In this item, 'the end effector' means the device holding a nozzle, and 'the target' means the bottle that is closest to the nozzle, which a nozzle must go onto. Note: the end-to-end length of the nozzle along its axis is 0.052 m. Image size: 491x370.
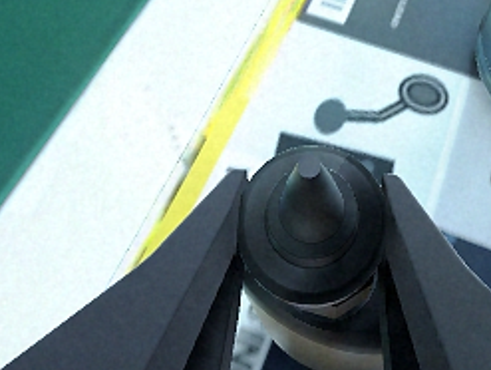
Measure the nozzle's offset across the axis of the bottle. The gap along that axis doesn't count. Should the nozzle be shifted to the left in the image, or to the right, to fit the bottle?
It should be shifted to the right.
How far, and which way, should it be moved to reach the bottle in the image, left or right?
2.9 mm right
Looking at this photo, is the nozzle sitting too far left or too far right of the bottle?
It's sitting too far left.
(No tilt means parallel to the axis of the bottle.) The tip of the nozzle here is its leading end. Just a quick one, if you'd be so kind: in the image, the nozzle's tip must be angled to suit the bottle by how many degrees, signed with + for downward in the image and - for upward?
+8°
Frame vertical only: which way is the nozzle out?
Toward the top
